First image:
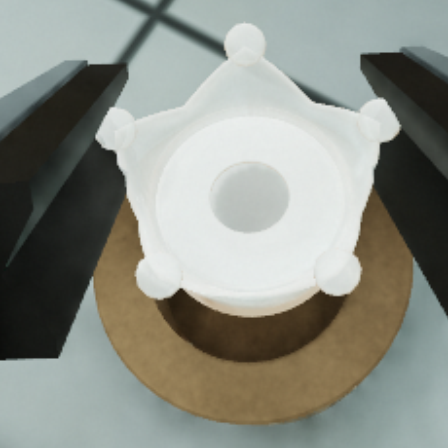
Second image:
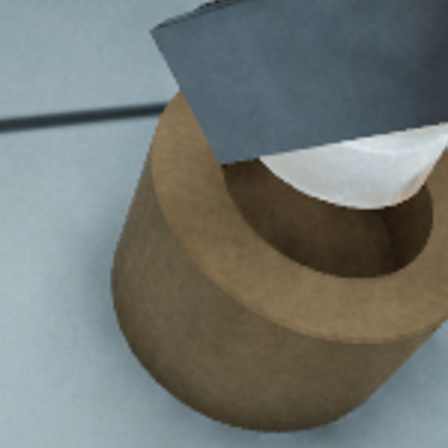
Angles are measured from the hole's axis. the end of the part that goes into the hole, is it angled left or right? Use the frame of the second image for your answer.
right

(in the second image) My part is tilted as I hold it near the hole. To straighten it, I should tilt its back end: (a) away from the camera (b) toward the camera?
b

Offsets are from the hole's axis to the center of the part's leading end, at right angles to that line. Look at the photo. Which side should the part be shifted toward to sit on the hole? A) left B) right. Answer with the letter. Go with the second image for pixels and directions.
B

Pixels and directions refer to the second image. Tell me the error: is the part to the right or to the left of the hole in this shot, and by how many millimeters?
To the left, 4.2 millimeters

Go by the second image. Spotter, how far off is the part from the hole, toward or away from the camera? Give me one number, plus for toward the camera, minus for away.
-1.9 mm

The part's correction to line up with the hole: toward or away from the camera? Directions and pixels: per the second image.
Toward
